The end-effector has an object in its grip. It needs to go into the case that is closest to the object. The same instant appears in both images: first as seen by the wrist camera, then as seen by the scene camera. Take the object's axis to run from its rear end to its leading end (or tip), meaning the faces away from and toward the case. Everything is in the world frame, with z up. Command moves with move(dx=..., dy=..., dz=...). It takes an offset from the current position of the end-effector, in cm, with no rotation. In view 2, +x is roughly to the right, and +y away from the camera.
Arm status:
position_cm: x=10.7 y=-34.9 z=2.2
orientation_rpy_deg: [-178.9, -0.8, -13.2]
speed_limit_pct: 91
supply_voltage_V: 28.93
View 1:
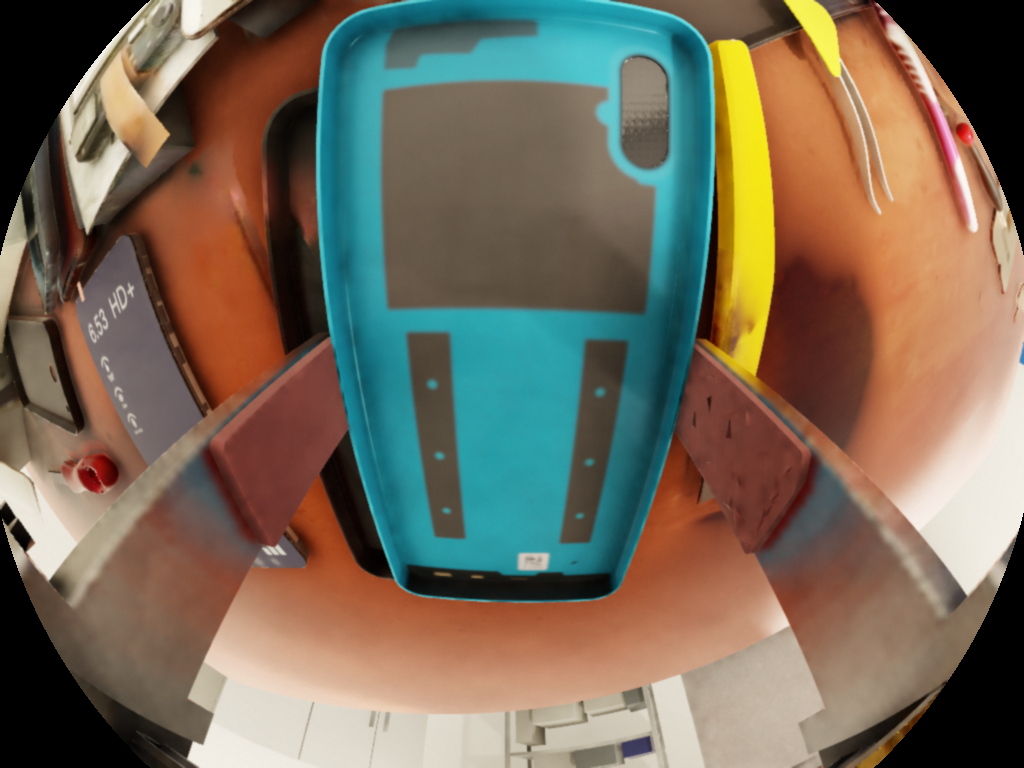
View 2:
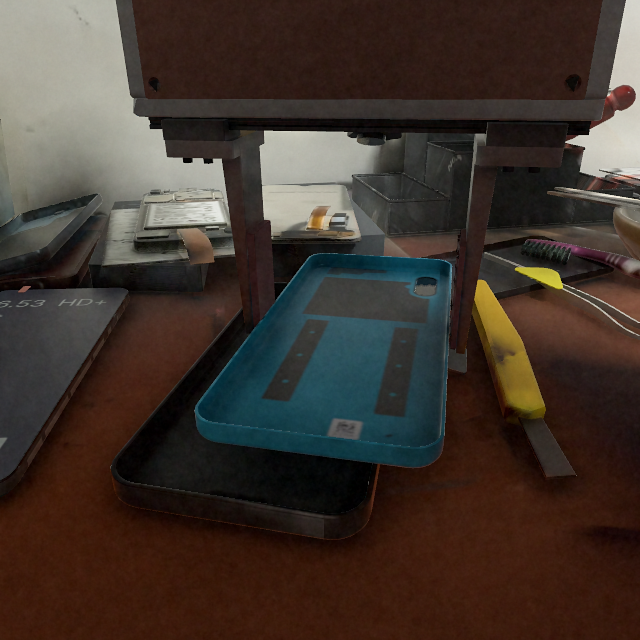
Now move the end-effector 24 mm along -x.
move(dx=-2.4, dy=0.0, dz=0.0)
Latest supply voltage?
28.93 V
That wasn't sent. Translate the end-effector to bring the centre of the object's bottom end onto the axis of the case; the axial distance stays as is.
move(dx=-2.4, dy=-0.6, dz=0.0)
